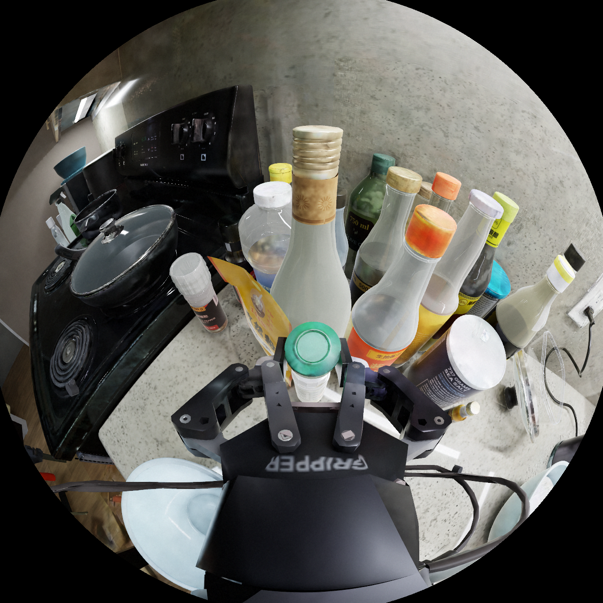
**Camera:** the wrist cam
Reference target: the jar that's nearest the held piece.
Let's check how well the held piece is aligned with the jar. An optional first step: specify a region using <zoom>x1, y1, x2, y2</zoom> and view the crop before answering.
<zoom>260, 310, 360, 410</zoom>
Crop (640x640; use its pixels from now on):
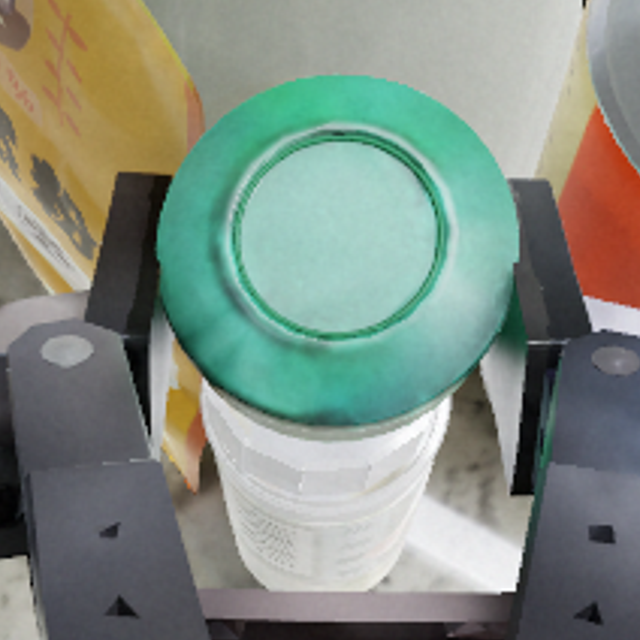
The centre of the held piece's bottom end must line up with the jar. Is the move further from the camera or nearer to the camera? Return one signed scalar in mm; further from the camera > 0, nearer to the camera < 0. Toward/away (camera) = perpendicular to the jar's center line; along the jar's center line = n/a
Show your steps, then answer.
Bottom at [337, 279], jar at [326, 352]
Gap along the axis ≈ 31.6 mm
Pushed straight on, it lands at [327, 364]
Its miss has a component of 11.8 px nearer to the camera
Scale that way ≈ 6.53 px/mm
Offset = 11.8 / 6.53 = 1.8 mm
Answer: 1.8
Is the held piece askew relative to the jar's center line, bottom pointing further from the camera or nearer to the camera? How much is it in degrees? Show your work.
If it were straight, the held piece would be seen about 23° from end-on
It's seen about 16° from end-on
Its top leans 23 - 16 = 7° nearer to the camera, so its bottom points further from the camera
Answer: Further, 7 degrees
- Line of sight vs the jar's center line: 20 degrees
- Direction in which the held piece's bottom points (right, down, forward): [0.00, 0.49, 0.87]
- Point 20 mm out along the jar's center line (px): [331, 301]
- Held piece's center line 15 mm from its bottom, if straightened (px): [343, 228]
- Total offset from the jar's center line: 1.9 mm
